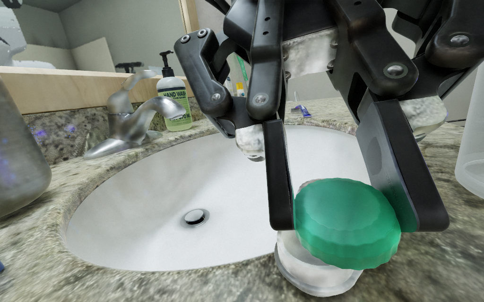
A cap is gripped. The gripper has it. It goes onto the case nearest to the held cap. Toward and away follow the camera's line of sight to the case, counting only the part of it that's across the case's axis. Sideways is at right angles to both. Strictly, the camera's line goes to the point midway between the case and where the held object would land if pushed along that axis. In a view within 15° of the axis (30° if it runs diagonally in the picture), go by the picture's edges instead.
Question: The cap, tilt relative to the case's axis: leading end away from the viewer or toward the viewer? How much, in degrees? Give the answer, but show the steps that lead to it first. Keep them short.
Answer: If it were straight, the cap would be seen about 52° from end-on
It's seen about 40° from end-on
Its tail end leans 52 - 40 = 12° toward the viewer, so its leading end points away from the viewer
So: Away, 12°
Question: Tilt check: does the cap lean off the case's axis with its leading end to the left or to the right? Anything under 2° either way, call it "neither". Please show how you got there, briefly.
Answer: Leading end at [339, 223]
10 mm back along its center line: [338, 202]
If it were straight, that would be at [340, 198]
The difference has a component of 2.5 px to the left
At about 3.45 px/mm, that's 2.5 / 3.45 = 0.7 mm
Its tail end leans asin(0.7 / 10) = 4° that way, so its leading end points to the right
So: Right
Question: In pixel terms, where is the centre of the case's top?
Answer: [313, 236]
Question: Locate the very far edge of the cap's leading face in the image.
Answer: [337, 192]
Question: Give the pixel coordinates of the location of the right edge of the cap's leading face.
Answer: [398, 229]
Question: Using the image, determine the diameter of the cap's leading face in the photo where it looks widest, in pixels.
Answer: 109 px
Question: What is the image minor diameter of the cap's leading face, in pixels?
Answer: 75 px
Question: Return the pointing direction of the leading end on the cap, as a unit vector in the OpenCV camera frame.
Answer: [0.27, 0.86, 0.44]
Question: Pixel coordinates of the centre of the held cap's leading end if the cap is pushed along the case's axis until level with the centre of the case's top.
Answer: [339, 239]
